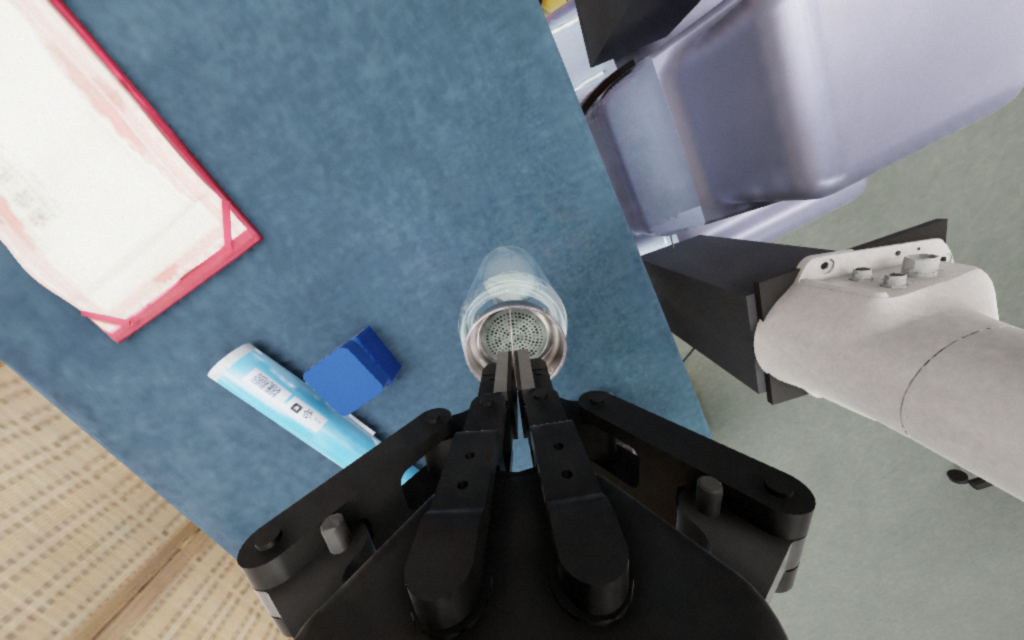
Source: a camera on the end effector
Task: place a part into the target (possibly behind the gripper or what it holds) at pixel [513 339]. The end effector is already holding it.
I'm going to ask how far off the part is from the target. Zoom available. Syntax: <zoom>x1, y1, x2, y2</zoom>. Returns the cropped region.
<zoom>380, 230, 560, 410</zoom>
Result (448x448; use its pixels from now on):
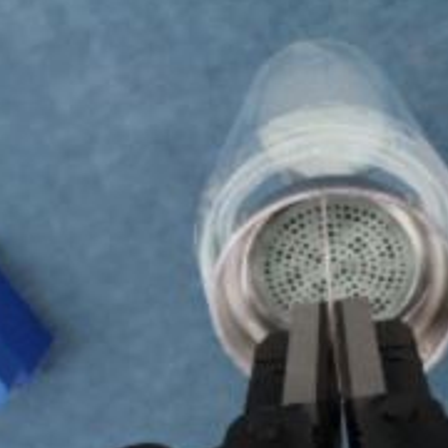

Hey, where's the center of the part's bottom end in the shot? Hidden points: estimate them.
(335, 267)

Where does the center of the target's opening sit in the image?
(333, 273)

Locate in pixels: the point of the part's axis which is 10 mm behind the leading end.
(336, 292)

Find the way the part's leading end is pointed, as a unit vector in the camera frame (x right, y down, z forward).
[-0.03, -0.45, 0.89]

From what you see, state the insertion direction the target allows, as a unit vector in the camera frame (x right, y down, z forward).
[-0.03, -0.32, 0.95]

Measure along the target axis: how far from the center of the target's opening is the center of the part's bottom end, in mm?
4 mm

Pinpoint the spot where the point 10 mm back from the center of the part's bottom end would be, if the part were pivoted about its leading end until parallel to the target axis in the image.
(336, 285)

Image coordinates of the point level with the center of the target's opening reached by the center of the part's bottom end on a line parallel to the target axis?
(334, 260)

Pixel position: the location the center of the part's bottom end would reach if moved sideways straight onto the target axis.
(334, 280)

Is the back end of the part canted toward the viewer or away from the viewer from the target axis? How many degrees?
8 deg away

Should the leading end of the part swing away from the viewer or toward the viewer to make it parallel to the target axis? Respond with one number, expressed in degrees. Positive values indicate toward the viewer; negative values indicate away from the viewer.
-8

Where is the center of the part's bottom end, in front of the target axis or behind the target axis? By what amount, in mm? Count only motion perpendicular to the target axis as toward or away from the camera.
3 mm in front
